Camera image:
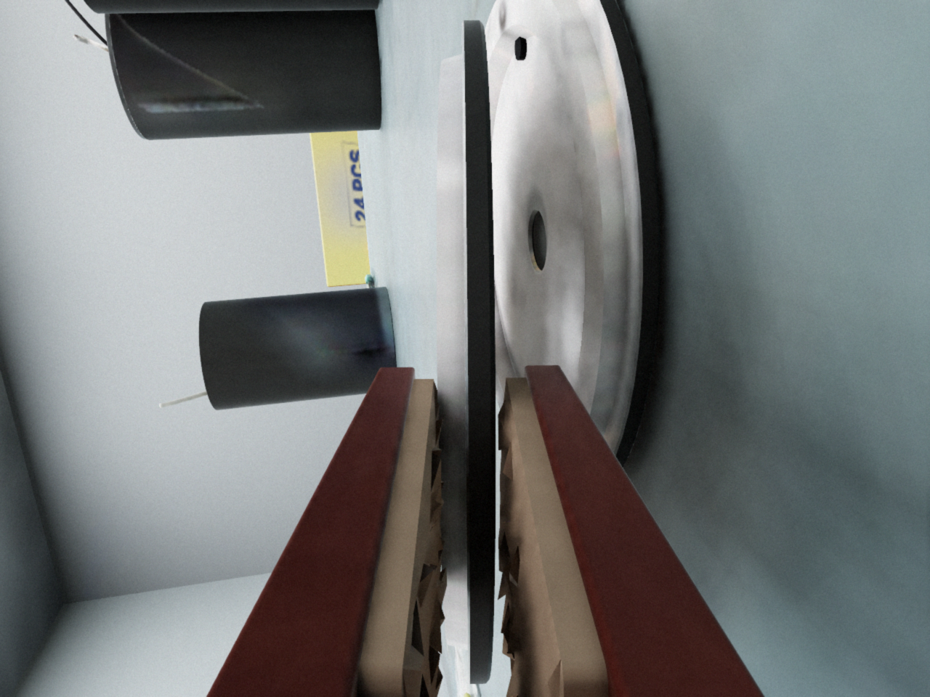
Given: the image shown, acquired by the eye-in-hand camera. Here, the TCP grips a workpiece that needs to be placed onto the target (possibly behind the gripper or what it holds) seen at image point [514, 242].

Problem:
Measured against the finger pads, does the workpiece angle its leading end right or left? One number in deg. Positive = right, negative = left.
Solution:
90
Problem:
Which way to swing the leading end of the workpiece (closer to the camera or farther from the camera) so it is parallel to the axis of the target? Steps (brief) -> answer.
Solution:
If it were straight, the workpiece would be seen about 79° from end-on
It's seen about 88° from end-on
Its back end leans 88 - 79 = 9° farther from the camera, so its leading end points closer to the camera
Answer: Farther
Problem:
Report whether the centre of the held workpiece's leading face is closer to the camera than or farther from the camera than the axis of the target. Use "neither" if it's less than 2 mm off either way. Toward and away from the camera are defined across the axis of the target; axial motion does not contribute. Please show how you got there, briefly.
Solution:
Leading end at (482, 351), target at (514, 242)
Gap along the axis ≈ 10.9 mm
Pushed straight on, it lands at (547, 344)
Its miss has a component of 25.3 px closer to the camera
Scale that way ≈ 1.58 px/mm
Offset = 25.3 / 1.58 = 16.0 mm
Answer: Closer
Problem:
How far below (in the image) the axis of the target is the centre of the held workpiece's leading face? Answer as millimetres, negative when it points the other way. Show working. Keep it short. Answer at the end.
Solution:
Leading end at (482, 351), target at (514, 242)
Gap along the axis ≈ 10.9 mm
Pushed straight on, it lands at (547, 344)
Its miss has a component of 103.7 px down in the image
Scale that way ≈ 5.83 px/mm
Offset = 103.7 / 5.83 = 17.8 mm
Answer: 17.8
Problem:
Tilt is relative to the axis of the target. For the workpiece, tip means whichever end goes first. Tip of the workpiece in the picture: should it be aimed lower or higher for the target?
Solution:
higher
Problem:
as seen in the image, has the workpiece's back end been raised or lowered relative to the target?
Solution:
it's been raised.
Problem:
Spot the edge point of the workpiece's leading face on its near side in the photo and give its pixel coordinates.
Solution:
(496, 388)
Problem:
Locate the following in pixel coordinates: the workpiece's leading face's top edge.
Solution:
(479, 44)
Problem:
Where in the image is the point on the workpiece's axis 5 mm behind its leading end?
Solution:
(450, 351)
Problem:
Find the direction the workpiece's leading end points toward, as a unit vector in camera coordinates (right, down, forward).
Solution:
[1.00, -0.01, 0.00]
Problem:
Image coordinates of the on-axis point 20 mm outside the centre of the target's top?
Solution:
(405, 251)
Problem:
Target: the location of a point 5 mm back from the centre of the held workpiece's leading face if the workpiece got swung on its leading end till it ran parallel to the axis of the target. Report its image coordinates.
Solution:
(450, 354)
